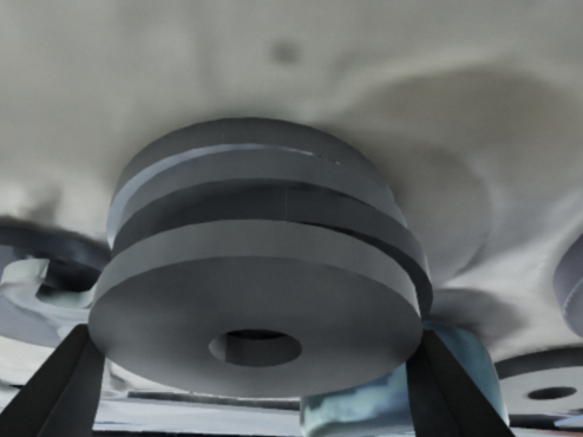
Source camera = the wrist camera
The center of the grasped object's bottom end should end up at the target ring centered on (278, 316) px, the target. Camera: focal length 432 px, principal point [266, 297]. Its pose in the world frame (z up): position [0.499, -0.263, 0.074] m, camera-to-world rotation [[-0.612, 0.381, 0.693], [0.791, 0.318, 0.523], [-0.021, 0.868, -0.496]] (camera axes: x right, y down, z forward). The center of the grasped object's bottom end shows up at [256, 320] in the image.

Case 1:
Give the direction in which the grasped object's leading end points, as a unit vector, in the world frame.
[0.02, 0.00, -1.00]
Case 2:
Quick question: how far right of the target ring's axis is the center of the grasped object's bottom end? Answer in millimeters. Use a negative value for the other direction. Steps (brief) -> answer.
Leading end at [256, 320], target ring at [278, 316]
Gap along the axis ≈ 3.2 mm
Pushed straight on, it lands at [257, 309]
Its miss has a component of 20.9 px left
Scale that way ≈ 4.01 px/mm
Offset = 20.9 / 4.01 = 5.2 mm
Answer: -5.2
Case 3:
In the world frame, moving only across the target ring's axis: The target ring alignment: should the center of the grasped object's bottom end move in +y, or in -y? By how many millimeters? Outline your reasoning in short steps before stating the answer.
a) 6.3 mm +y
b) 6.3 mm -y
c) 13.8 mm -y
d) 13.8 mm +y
Move right ≈ 5.2 mm, along [-0.61, 0.80, 0.00]
Move away from the camera ≈ 3.5 mm, along [0.80, 0.61, 0.00]
y: 5.2 × 0.8 + 3.5 × 0.61 = 6.3 mm
Answer: a
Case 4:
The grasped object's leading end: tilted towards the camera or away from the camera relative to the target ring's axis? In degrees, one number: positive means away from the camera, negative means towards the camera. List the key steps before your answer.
If it were straight, the grasped object would be seen about 63° from end-on
It's seen about 63° from end-on
Its rear end leans 63 - 63 = 0°
Answer: 0
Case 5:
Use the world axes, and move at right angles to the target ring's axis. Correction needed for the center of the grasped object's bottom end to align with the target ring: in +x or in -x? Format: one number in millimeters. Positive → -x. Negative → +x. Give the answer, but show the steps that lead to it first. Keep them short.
Move right ≈ 5.2 mm, along [-0.61, 0.80, 0.00]
Move away from the camera ≈ 3.5 mm, along [0.80, 0.61, 0.00]
x: 5.2 × -0.61 + 3.5 × 0.8 = -0.4 mm
Answer: 0.4
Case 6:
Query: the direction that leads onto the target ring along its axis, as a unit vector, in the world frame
[0.00, 0.00, -1.00]
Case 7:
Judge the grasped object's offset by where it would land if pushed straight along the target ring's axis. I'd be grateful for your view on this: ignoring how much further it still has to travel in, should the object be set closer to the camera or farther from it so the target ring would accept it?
farther
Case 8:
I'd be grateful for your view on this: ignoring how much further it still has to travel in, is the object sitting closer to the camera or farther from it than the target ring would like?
closer
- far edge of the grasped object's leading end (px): [258, 375]
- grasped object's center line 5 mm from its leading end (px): [256, 339]
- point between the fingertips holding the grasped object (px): [263, 331]
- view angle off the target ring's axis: 63°
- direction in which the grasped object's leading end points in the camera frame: [0.01, -0.86, 0.51]
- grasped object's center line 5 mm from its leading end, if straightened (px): [256, 339]
